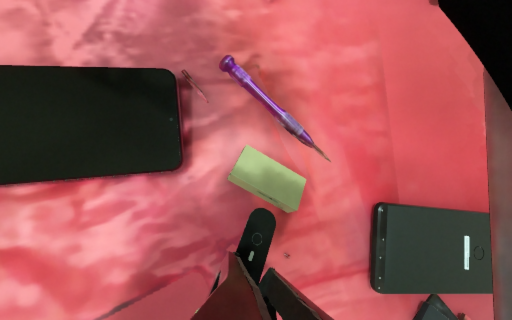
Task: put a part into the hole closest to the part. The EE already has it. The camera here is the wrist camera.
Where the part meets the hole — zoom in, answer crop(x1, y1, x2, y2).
crop(220, 160, 340, 280)
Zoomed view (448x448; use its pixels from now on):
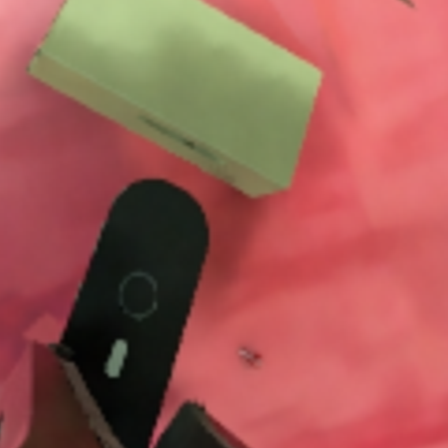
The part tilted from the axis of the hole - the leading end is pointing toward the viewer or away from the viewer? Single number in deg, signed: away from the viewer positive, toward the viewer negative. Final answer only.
-2
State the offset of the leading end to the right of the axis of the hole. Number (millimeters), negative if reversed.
+1.4
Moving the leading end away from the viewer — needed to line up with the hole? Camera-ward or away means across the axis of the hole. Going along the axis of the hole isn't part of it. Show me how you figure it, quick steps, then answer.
Leading end at [174, 184], hole at [182, 140]
Gap along the axis ≈ 9.5 mm
Pushed straight in, it lands at [193, 133]
Its miss has a component of 10.7 px toward the viewer
Scale that way ≈ 2.08 px/mm
Offset = 10.7 / 2.08 = 5.1 mm
So: Yes
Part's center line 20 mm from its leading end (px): [131, 310]
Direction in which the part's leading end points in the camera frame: [0.34, -0.81, 0.48]
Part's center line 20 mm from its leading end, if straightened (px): [126, 307]
